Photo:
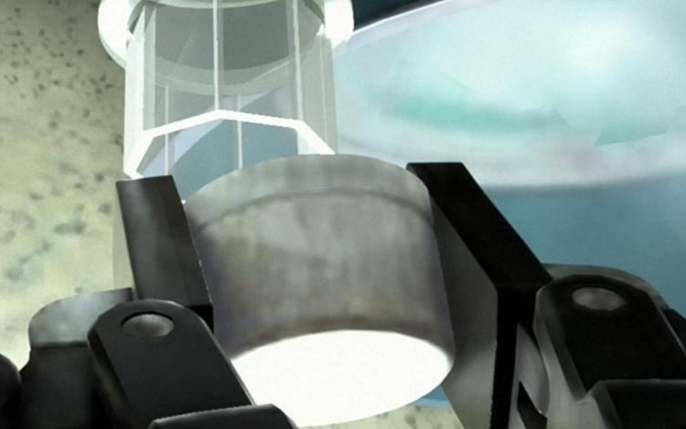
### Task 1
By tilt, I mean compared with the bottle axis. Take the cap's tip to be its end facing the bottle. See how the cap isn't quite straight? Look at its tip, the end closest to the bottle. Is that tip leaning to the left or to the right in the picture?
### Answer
Left
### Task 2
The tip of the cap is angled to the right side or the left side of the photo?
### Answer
It is angled to the left side.
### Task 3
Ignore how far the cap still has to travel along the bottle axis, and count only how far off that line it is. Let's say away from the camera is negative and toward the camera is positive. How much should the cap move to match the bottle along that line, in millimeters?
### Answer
+3 mm
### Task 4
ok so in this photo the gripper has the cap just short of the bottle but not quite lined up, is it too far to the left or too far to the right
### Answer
too far to the right
